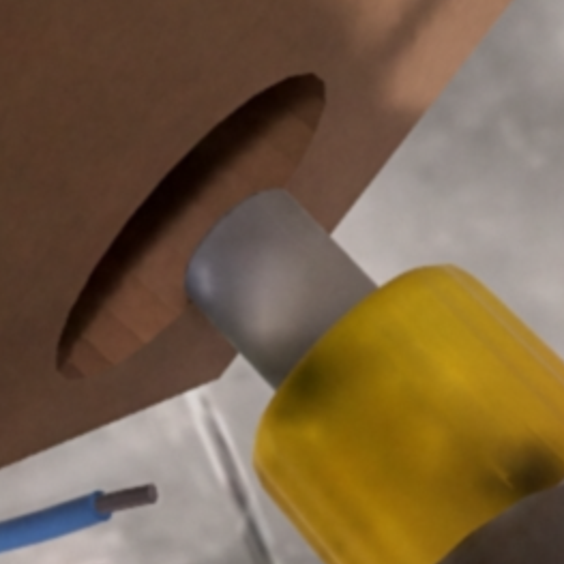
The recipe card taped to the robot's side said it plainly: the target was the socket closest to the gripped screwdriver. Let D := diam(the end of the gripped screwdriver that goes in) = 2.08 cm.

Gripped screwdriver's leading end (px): (231, 238)
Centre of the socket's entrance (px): (194, 233)
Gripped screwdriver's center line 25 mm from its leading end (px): (474, 495)
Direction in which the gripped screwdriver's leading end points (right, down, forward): [-0.65, -0.72, 0.25]
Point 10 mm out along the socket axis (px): (302, 328)
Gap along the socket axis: 1.5 mm
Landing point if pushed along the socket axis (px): (216, 224)
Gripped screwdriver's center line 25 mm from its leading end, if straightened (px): (501, 474)
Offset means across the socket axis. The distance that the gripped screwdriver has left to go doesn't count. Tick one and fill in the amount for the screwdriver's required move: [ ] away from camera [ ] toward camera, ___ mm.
Toward camera, 3.0 mm
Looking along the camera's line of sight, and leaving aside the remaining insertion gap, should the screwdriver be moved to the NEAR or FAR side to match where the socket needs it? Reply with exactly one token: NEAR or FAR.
NEAR
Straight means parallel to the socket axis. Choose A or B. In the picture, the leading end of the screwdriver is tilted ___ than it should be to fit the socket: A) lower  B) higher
B
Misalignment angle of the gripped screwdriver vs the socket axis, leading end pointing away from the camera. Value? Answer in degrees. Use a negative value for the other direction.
8
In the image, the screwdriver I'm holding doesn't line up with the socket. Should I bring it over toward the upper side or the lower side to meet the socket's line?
lower
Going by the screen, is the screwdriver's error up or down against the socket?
The error is up on the screen.
